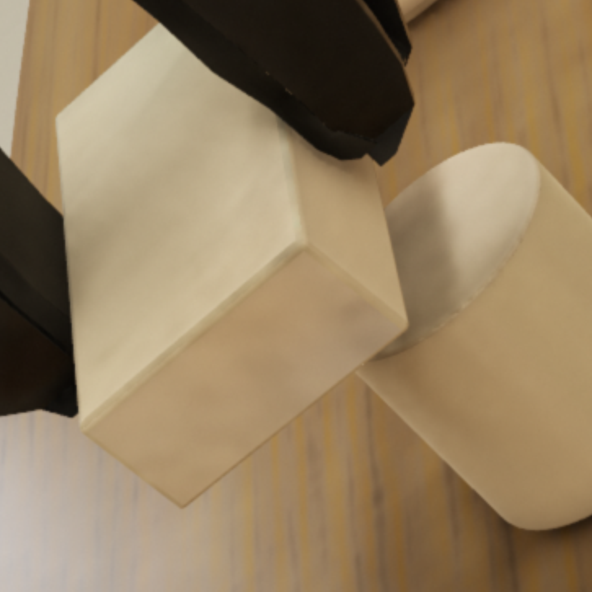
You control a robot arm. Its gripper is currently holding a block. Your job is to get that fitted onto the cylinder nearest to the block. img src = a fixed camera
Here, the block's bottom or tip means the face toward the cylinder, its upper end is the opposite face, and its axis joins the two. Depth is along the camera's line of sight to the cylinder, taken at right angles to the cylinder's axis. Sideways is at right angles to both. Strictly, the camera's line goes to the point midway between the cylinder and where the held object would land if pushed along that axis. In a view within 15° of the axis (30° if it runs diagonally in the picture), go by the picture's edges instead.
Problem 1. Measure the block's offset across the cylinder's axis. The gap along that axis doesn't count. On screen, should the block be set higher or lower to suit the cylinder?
higher
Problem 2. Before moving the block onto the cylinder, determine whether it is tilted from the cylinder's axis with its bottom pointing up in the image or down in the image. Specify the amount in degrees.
Up, 4 degrees
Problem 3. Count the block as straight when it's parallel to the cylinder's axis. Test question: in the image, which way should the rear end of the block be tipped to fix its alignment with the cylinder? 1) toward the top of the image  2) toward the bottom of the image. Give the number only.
1
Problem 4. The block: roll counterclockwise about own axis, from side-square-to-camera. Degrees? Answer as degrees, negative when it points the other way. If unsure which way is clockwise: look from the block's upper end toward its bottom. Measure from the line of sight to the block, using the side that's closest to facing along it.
-20
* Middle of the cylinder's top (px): (428, 248)
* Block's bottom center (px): (267, 254)
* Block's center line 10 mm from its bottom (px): (198, 196)
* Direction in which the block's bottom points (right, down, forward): [0.69, 0.55, 0.47]
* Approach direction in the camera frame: [0.65, 0.60, 0.46]
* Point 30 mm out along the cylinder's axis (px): (241, 59)
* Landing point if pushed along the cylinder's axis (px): (355, 340)
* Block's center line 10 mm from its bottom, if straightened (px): (202, 191)
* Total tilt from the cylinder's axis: 4 degrees
